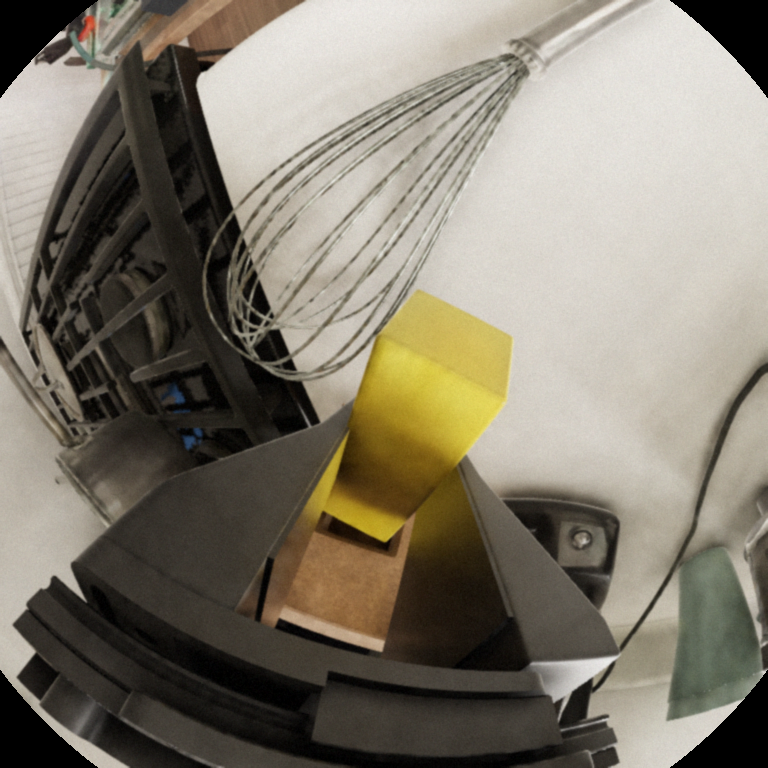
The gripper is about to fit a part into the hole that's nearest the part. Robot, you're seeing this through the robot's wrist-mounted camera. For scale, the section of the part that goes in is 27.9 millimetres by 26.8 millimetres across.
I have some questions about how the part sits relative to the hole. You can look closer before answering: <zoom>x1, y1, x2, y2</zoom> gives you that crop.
<zoom>50, 200, 500, 650</zoom>
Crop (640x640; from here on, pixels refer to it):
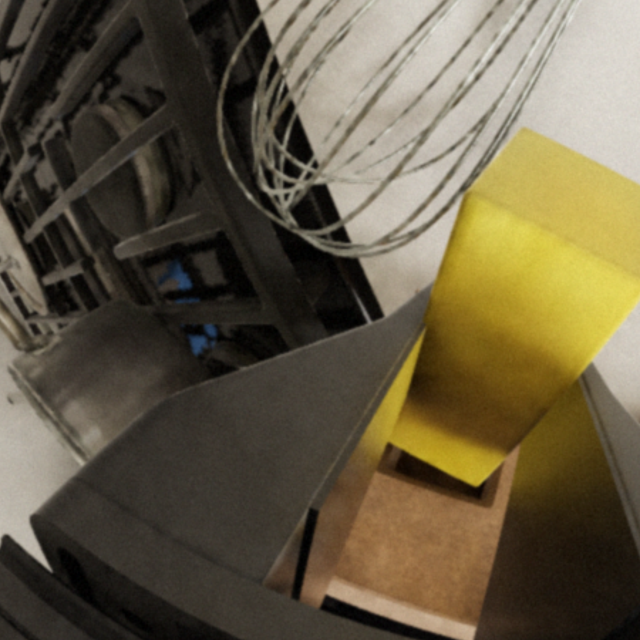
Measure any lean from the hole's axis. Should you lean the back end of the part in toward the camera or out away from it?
away
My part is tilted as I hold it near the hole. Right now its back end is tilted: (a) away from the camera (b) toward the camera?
b
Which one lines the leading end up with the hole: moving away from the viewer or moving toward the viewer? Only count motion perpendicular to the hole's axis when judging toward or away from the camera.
Away
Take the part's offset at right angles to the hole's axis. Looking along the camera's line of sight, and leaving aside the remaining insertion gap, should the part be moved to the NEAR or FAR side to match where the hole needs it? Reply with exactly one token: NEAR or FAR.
FAR
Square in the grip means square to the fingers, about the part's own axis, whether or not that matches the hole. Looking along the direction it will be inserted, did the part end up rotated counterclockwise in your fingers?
No
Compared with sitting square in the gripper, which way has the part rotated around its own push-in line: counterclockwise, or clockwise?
It has rotated clockwise, by 10.0 degrees.
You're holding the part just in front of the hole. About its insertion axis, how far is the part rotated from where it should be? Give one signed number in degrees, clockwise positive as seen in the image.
+6.5°
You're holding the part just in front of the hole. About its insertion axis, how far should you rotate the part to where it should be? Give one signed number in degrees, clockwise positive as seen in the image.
-6.5°
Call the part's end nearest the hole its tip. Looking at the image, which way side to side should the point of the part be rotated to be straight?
Right
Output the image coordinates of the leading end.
[450, 426]
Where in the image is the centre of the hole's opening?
[448, 444]
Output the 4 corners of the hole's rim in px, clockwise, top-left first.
[416, 393], [507, 422], [486, 501], [383, 467]
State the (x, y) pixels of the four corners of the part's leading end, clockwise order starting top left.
[426, 369], [510, 412], [477, 489], [382, 440]
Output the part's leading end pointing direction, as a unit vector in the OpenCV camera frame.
[-0.28, 0.68, 0.67]
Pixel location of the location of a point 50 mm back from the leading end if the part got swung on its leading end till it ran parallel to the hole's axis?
[485, 291]
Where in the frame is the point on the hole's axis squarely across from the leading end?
[458, 412]
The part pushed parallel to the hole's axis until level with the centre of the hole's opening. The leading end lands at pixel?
[441, 458]
